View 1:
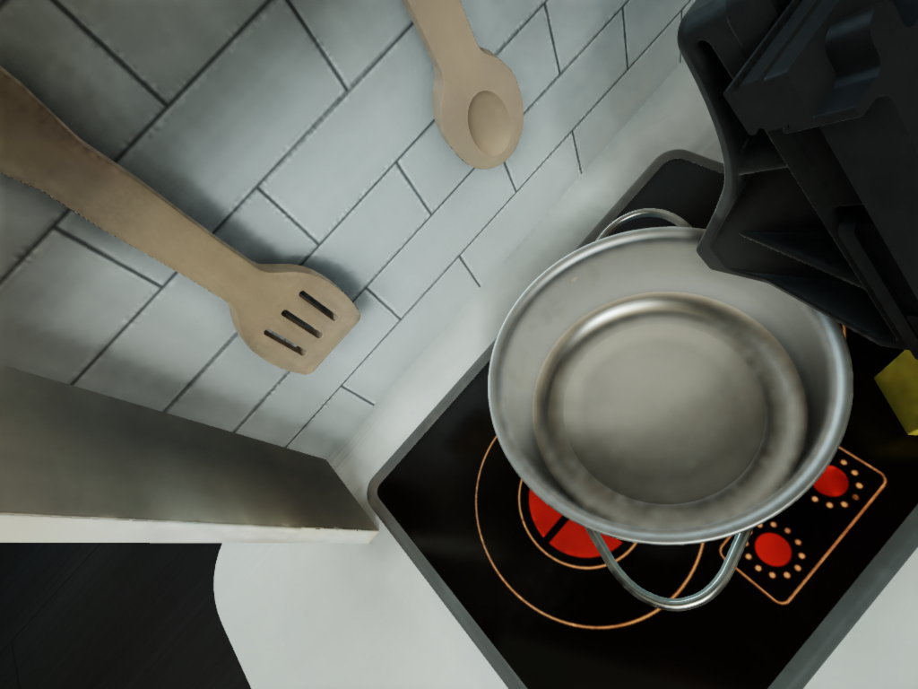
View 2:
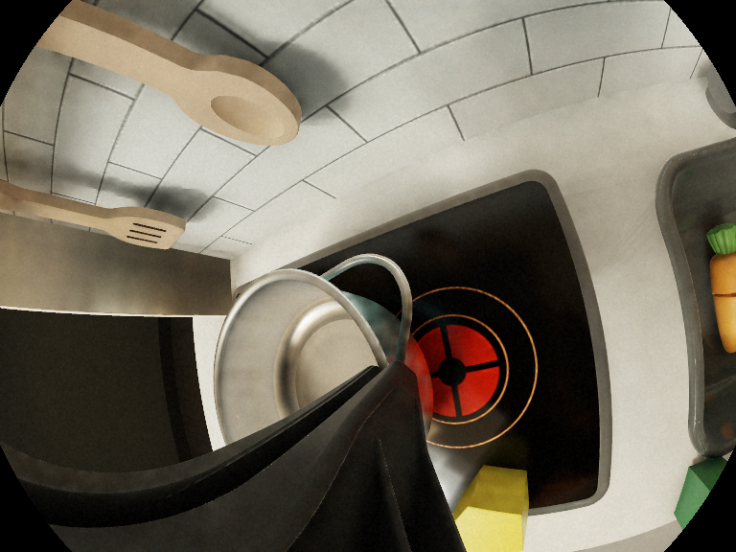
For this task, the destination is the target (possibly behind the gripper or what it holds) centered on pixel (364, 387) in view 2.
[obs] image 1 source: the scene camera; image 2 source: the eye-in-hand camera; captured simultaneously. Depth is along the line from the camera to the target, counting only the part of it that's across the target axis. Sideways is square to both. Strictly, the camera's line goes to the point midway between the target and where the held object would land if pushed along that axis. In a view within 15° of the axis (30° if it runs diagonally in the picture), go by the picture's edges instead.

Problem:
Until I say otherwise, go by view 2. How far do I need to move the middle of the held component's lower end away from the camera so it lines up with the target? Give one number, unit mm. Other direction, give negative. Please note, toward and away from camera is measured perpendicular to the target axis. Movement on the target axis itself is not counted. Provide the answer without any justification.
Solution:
-1.3
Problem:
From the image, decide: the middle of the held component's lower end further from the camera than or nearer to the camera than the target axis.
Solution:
Further
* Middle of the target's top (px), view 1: (661, 416)
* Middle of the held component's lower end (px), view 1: (655, 407)
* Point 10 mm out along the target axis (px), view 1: (661, 411)
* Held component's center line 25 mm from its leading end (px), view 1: (649, 389)
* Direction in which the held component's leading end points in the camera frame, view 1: [0.43, 0.41, 0.81]
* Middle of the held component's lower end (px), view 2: (345, 391)
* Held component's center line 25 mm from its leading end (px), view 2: (315, 398)
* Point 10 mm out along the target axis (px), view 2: (355, 390)
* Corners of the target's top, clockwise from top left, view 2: (235, 294), (541, 176), (597, 497), (266, 477)
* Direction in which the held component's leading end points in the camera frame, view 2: [0.54, 0.18, 0.82]
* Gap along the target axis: 17.3 mm
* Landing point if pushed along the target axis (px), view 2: (361, 385)
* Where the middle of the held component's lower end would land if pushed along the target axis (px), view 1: (656, 417)
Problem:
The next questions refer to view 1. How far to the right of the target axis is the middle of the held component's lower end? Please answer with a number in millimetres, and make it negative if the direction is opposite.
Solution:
-2.3
